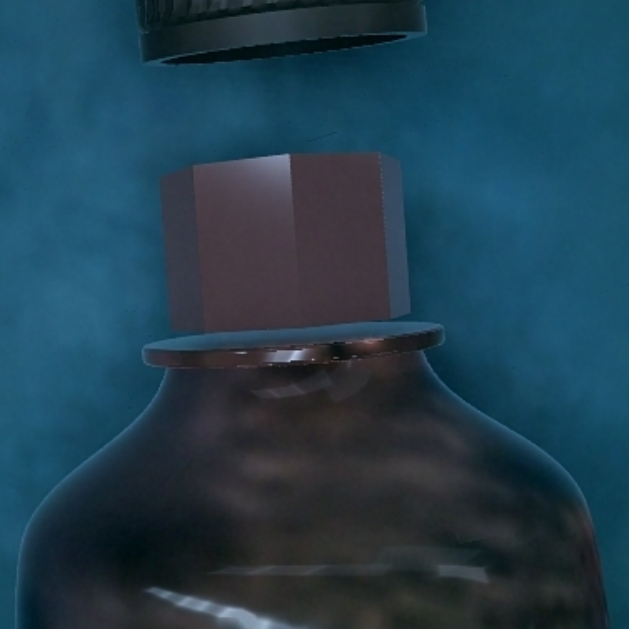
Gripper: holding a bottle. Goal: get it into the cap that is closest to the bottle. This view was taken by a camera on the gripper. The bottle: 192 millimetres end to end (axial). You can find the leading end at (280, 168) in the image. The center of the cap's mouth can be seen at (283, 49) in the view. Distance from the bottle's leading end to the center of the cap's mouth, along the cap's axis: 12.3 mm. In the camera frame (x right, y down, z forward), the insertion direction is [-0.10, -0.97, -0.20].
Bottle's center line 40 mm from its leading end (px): (307, 545)
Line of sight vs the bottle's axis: 84°
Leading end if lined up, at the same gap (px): (294, 163)
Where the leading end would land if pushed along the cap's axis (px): (268, 48)

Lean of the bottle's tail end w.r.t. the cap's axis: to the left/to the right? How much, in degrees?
Left, 1°

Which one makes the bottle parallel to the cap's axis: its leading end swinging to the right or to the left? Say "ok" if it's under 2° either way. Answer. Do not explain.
ok

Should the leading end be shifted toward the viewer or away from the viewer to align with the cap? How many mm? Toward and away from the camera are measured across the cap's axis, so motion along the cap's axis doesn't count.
Unclear from this view: probably between 0.0 mm and 14.0 mm away. A closer look or another angle would help.

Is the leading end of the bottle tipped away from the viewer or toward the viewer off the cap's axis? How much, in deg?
Away, 9°

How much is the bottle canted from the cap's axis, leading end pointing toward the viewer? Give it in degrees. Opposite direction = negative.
-9
